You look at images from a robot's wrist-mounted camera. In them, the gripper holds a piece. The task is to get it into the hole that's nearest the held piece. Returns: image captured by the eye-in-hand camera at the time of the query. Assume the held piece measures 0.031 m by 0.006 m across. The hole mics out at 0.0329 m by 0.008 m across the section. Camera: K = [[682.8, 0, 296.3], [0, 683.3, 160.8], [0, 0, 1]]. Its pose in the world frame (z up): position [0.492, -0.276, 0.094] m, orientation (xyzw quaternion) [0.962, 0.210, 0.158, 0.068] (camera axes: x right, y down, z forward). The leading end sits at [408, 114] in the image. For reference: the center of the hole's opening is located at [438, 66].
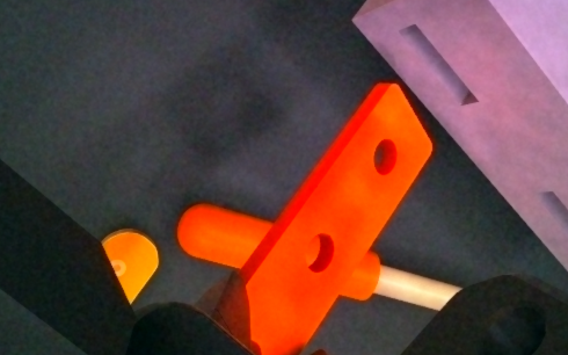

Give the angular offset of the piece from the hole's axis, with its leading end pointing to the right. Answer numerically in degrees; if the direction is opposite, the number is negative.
1.2
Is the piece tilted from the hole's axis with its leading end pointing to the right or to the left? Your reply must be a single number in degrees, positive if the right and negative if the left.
1.2
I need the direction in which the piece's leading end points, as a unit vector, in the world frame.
[0.33, 0.87, -0.36]
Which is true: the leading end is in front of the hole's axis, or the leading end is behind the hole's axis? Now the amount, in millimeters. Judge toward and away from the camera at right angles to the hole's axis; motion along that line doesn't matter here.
10.1 mm behind
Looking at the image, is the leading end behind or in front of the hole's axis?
behind
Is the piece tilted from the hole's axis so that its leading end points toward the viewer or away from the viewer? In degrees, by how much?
1.2 deg toward
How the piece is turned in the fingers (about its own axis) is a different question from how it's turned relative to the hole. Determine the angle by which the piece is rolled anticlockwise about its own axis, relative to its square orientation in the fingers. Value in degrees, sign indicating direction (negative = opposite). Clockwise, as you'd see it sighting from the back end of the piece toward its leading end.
-17.5
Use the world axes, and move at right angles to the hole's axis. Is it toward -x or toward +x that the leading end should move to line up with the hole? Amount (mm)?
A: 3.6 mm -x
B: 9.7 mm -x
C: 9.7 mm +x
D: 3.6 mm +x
A
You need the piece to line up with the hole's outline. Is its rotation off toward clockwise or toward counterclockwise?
It's off toward clockwise.
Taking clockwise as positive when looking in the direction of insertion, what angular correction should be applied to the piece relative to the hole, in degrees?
-16.7°
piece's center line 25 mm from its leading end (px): [367, 173]
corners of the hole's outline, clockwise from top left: [397, 30], [415, 23], [479, 101], [460, 105]
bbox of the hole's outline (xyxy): [397, 23, 479, 105]
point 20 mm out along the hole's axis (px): [408, 112]
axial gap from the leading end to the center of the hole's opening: 13.9 mm
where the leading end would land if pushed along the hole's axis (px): [429, 83]
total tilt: 1.7 deg
